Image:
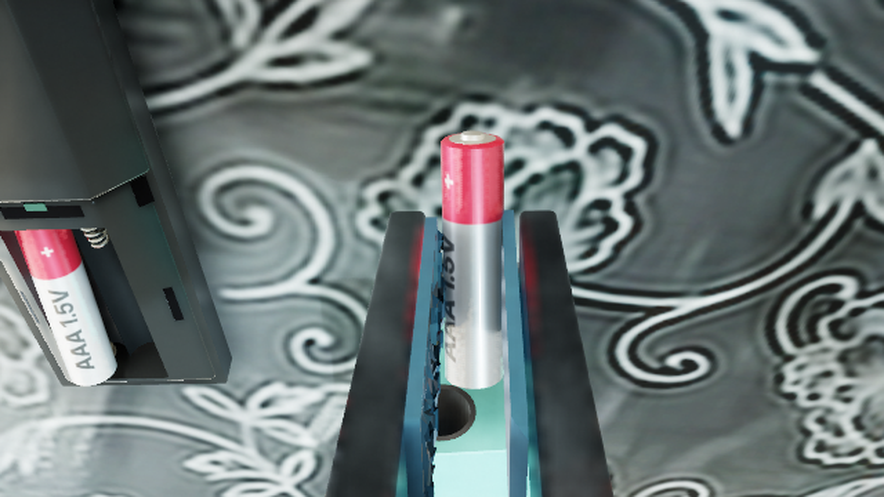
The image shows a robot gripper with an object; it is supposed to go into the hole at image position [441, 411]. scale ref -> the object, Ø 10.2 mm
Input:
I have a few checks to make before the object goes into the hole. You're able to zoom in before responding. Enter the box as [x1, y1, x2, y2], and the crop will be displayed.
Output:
[290, 27, 760, 497]
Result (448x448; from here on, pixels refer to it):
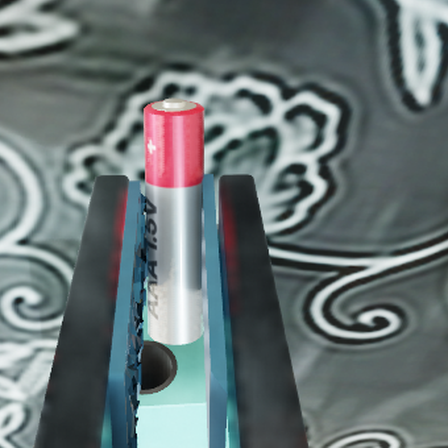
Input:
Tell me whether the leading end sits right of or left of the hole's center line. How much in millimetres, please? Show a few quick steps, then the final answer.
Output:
Leading end at (175, 334), hole at (144, 366)
Gap along the axis ≈ 20.1 mm
Pushed straight in, it lands at (176, 395)
Its miss has a component of 30.7 px right
Scale that way ≈ 4.88 px/mm
Offset = 30.7 / 4.88 = 6.3 mm
Answer: 6.3 mm right
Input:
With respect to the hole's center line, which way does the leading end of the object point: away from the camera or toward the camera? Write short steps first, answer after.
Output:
Leading end at (175, 334)
30 mm back along its center line: (174, 180)
If it were straight, that would be at (173, 221)
The difference has a component of 53.3 px away from the camera
At about 4.16 px/mm, that's 53.3 / 4.16 = 12.8 mm
Its back end leans asin(12.8 / 30) = 25° that way, so its leading end points toward the camera
Answer: toward
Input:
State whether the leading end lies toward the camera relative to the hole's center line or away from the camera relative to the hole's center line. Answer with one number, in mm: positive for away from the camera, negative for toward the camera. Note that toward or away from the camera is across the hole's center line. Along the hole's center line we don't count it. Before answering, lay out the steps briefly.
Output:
Leading end at (175, 334), hole at (144, 366)
Gap along the axis ≈ 20.1 mm
Pushed straight in, it lands at (176, 395)
Its miss has a component of 29.4 px toward the camera
Scale that way ≈ 4.11 px/mm
Offset = 29.4 / 4.11 = 7.2 mm
Answer: -7.2
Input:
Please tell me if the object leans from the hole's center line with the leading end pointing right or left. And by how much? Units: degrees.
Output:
1° left
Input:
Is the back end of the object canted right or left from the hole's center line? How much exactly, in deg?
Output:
1° right
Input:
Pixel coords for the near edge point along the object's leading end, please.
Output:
(176, 347)
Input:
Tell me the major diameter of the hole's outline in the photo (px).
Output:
54
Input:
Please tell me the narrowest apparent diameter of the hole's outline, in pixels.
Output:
45
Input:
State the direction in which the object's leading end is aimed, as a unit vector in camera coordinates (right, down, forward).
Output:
[0.02, 0.94, 0.34]
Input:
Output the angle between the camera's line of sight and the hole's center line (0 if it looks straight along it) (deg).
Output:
35
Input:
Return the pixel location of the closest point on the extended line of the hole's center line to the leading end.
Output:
(140, 305)
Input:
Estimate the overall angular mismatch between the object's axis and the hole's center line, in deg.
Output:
25
